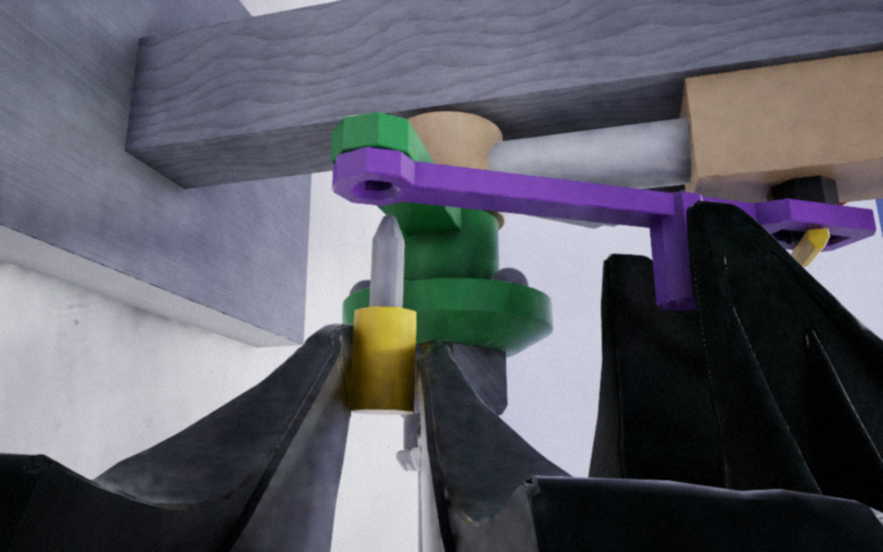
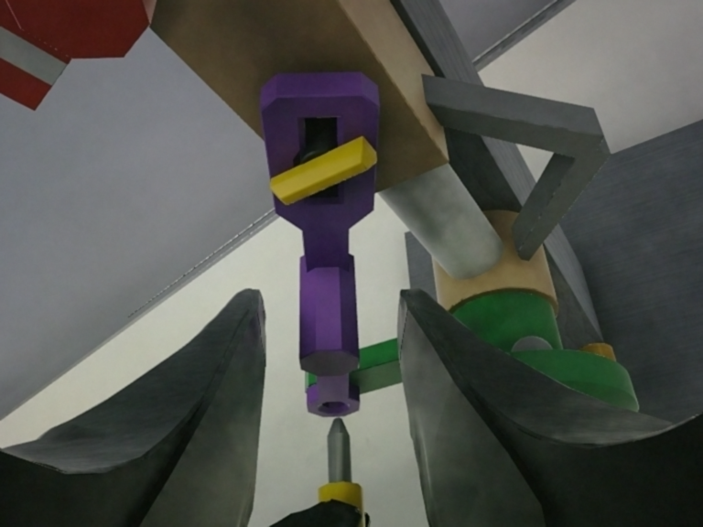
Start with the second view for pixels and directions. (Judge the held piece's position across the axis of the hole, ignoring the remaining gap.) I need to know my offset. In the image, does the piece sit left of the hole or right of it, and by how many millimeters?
Right of it, 1.3 mm
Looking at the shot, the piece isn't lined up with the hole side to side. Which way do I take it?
Left
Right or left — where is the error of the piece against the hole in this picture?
Right
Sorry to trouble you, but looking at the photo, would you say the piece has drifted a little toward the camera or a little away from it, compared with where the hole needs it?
toward
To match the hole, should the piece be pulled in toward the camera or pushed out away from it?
Pushed out
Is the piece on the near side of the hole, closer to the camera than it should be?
Yes
